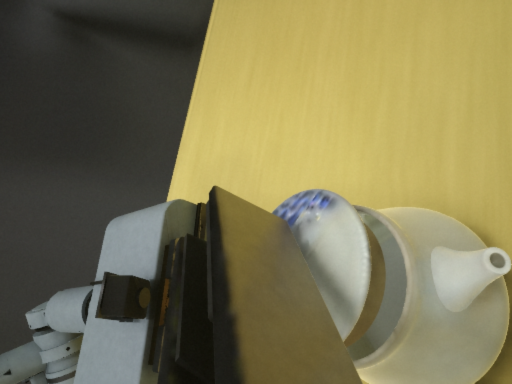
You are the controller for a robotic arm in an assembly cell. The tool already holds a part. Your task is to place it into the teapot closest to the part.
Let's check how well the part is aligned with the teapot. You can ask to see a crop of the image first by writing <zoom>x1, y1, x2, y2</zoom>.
<zoom>240, 134, 490, 384</zoom>
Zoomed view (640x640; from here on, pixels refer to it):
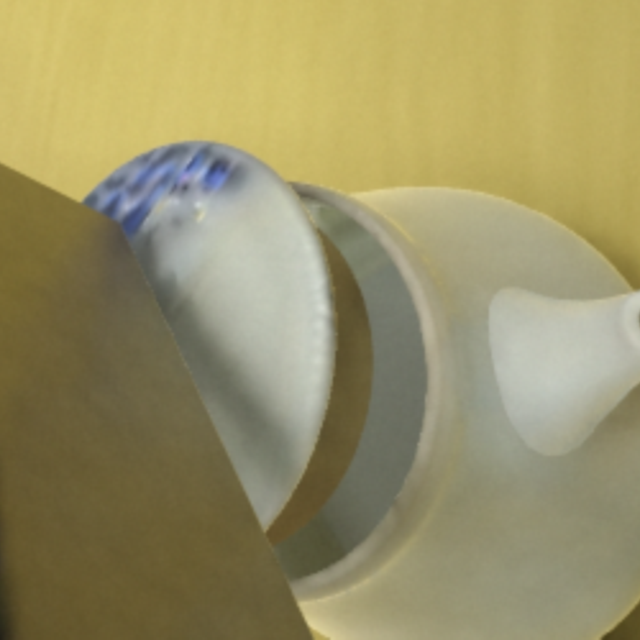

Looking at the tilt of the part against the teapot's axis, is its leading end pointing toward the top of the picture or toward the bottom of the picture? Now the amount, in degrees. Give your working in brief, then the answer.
Leading end at (224, 371)
10 mm back along its center line: (177, 357)
If it were straight, that would be at (180, 361)
The difference has a component of 2.5 px toward the top of the picture
At about 6.99 px/mm, that's 2.5 / 6.99 = 0.4 mm
Its rear end leans asin(0.4 / 10) = 2° that way, so its leading end points toward the bottom of the picture
So: Down, 2 deg

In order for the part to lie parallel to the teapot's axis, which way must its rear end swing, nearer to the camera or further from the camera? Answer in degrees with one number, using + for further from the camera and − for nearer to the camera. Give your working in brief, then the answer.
Leading end at (224, 371)
10 mm back along its center line: (177, 357)
If it were straight, that would be at (180, 361)
The difference has a component of 3.4 px further from the camera
At about 5.16 px/mm, that's 3.4 / 5.16 = 0.7 mm
Its rear end leans asin(0.7 / 10) = 4° that way, so its leading end points nearer to the camera
So: -4

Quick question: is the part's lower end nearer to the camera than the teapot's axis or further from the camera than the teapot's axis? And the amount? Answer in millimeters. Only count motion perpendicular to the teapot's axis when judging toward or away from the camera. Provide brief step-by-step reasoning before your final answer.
Leading end at (224, 371), teapot at (245, 375)
Gap along the axis ≈ 3.9 mm
Pushed straight in, it lands at (240, 374)
Its miss has a component of 5.3 px further from the camera
Scale that way ≈ 5.25 px/mm
Offset = 5.3 / 5.25 = 1.0 mm
So: Further, 1.0 mm

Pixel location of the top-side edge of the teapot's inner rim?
(279, 191)

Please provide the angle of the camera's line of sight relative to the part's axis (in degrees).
44 deg

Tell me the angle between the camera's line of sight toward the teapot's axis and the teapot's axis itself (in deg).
39 deg

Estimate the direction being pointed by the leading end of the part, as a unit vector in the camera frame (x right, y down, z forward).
[0.78, 0.32, 0.53]

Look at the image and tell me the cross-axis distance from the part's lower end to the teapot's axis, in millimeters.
1.0 mm
